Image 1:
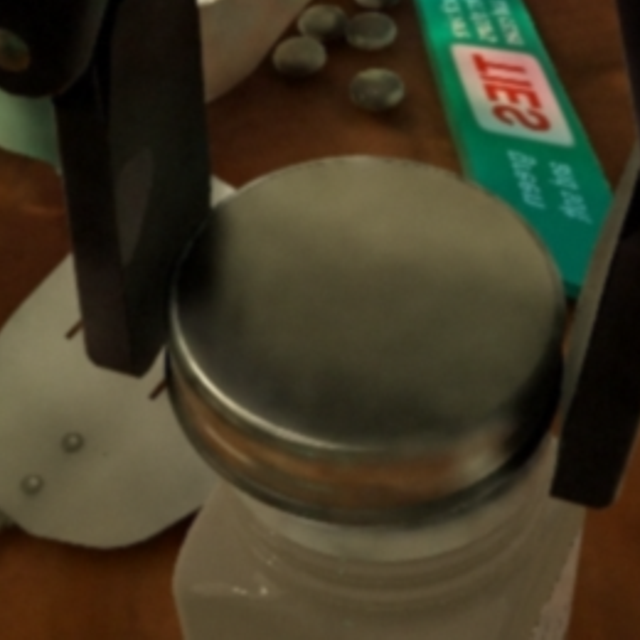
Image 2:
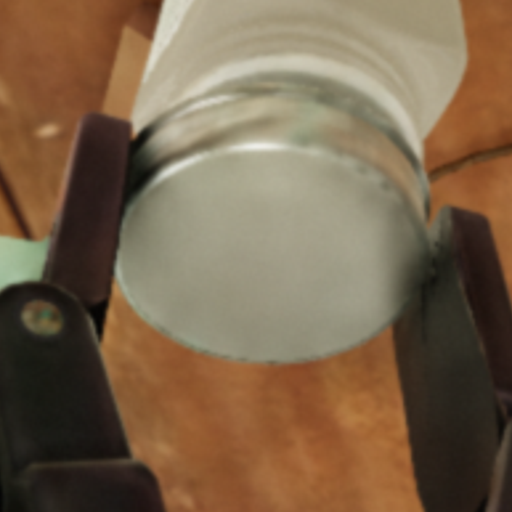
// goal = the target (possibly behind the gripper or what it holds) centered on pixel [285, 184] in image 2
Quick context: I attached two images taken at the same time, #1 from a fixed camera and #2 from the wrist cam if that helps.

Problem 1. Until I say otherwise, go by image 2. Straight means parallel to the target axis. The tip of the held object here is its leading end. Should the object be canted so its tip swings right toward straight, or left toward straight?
Right

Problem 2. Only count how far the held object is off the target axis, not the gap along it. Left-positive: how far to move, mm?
-2 mm

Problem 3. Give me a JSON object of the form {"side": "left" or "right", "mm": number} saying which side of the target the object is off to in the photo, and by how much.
{"side": "left", "mm": 2}

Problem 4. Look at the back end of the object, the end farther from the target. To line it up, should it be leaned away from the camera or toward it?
Toward it

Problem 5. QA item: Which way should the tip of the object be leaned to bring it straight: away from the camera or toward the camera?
The tip should be leaned 6.2° away from the camera.
